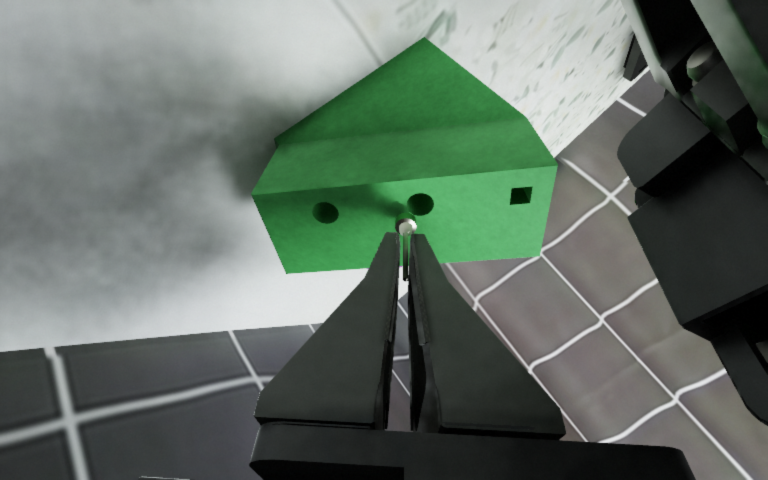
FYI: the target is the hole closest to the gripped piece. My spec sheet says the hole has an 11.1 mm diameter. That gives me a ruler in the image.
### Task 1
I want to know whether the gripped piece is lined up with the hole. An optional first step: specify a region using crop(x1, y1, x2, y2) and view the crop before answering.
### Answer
crop(350, 180, 460, 290)
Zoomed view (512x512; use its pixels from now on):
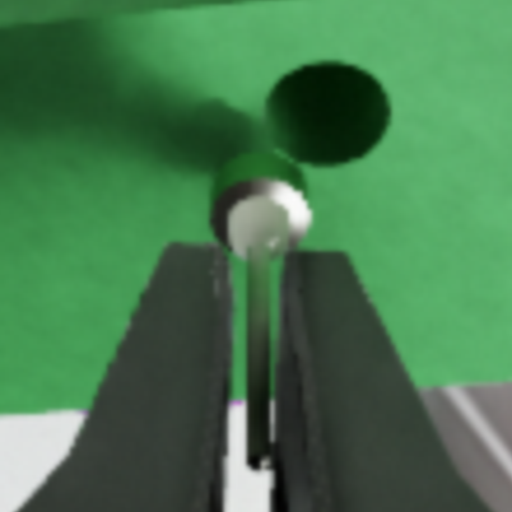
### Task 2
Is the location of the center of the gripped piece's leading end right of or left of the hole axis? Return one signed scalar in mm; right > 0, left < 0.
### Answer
-6.0
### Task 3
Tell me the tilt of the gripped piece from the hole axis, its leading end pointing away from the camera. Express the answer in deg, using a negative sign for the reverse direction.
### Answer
3
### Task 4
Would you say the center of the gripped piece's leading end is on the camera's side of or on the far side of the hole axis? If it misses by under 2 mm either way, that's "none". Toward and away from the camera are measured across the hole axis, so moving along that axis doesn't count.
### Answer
Far side
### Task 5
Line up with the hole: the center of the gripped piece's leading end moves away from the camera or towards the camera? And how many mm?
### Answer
Towards, 4.0 mm
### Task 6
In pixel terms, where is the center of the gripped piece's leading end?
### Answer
(259, 192)
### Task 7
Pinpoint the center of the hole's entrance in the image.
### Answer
(326, 115)
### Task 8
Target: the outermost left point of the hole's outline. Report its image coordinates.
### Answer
(262, 118)
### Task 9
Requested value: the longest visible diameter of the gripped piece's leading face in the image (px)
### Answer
97 px
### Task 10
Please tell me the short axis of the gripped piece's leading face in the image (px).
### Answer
79 px
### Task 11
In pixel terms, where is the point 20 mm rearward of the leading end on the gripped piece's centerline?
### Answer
(259, 340)
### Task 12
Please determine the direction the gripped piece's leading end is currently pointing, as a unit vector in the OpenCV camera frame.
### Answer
[0.05, -0.61, 0.79]
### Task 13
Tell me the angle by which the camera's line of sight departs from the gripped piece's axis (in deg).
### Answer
35°
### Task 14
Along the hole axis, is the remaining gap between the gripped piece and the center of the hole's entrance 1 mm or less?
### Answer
No
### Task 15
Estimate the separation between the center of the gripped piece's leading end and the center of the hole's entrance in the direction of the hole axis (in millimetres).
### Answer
5.4 mm
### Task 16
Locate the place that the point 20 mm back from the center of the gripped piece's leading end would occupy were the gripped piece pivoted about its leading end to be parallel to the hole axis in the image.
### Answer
(261, 350)
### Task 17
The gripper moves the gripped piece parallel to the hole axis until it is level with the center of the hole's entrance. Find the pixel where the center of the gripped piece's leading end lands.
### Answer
(259, 155)
